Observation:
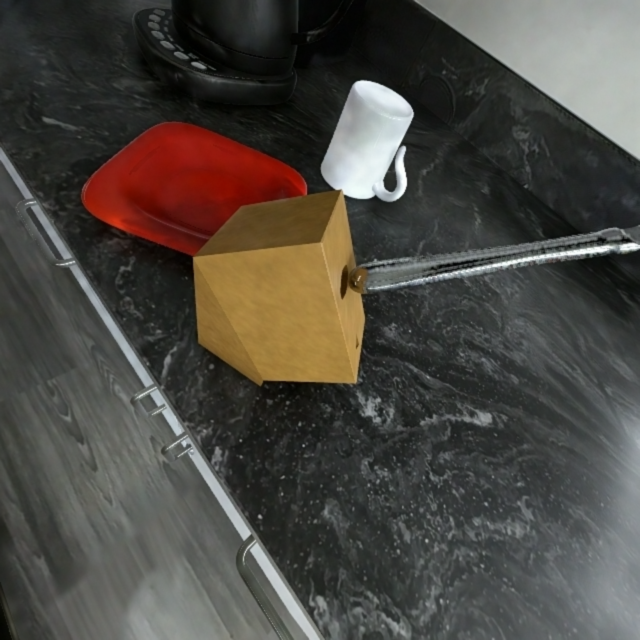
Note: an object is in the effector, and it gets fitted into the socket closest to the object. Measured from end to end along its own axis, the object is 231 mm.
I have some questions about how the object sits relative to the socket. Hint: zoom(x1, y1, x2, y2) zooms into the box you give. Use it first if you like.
zoom(320, 160, 540, 380)
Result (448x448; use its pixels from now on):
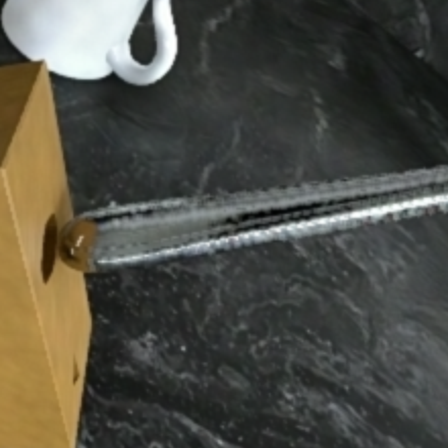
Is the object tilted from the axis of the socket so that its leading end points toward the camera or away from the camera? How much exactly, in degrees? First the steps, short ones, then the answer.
If it were straight, the object would be seen about 78° from end-on
It's seen about 83° from end-on
Its tail end leans 83 - 78 = 5° away from the camera, so its leading end points toward the camera
Answer: 5 degrees toward
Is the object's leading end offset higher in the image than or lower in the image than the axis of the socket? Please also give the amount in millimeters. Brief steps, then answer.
Leading end at (56, 246), socket at (49, 247)
Gap along the axis ≈ 0.4 mm
Pushed straight in, it lands at (55, 246)
Its miss has a component of 0.4 px up in the image
Scale that way ≈ 4.16 px/mm
Offset = 0.4 / 4.16 = 0.1 mm
Answer: 0.1 mm higher
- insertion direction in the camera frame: [-0.95, 0.03, 0.30]
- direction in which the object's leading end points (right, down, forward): [-0.97, 0.12, 0.23]
